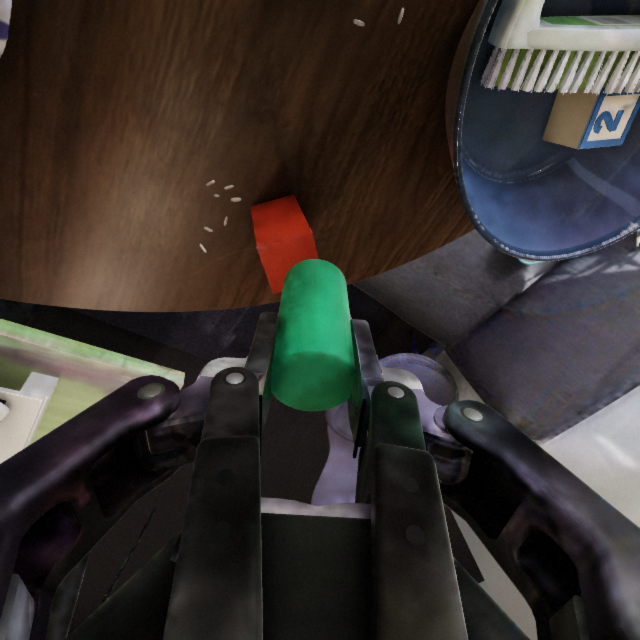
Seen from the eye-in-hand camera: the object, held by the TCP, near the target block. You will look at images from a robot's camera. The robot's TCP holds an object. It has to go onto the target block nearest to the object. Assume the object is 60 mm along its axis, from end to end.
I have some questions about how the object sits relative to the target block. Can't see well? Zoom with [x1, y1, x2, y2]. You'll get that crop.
[170, 170, 420, 420]
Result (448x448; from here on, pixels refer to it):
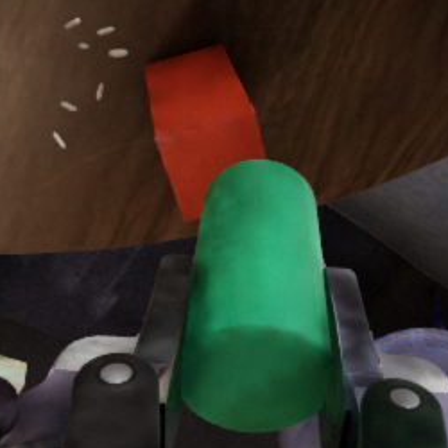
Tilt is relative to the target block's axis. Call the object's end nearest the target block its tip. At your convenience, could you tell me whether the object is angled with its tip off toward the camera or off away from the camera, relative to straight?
Away
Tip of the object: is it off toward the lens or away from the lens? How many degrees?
Away from the lens, 4°
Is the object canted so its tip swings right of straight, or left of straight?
Right
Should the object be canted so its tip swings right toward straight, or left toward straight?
Left
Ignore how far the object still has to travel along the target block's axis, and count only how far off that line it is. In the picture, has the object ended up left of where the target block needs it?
No
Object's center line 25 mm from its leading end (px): (258,265)
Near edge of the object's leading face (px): (244,158)
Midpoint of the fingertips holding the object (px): (256,302)
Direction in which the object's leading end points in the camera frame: [0.00, -0.60, 0.80]
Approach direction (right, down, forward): [-0.21, -0.60, 0.78]
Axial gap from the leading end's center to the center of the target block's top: 25 mm
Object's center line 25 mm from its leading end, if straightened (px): (281,265)
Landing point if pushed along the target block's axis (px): (242,163)
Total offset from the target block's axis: 7 mm
